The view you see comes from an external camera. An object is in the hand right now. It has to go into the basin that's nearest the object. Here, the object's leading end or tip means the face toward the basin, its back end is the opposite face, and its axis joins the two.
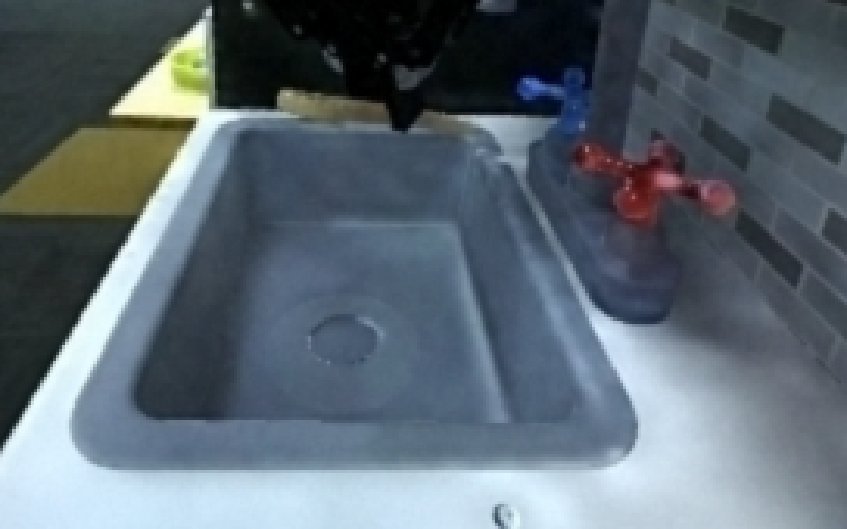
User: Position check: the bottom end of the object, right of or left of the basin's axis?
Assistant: right
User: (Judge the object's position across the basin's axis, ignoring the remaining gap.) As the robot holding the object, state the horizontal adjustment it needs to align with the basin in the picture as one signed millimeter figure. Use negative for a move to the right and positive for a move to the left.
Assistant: +15.8 mm
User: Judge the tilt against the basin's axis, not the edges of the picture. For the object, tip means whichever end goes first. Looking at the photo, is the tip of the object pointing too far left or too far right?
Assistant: It's pointing too far left.
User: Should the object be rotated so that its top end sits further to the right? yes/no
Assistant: no
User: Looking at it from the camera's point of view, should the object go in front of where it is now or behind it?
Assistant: front
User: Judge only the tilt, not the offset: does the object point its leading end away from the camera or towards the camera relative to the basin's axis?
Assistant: towards
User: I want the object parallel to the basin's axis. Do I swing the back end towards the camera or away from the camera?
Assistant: towards
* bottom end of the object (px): [393, 122]
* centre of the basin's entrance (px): [357, 223]
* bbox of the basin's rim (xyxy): [111, 125, 599, 423]
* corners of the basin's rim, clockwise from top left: [238, 125], [472, 130], [599, 423], [111, 423]
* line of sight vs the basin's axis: 56.7°
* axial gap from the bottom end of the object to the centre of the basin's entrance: 46.8 mm
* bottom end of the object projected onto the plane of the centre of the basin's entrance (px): [389, 203]
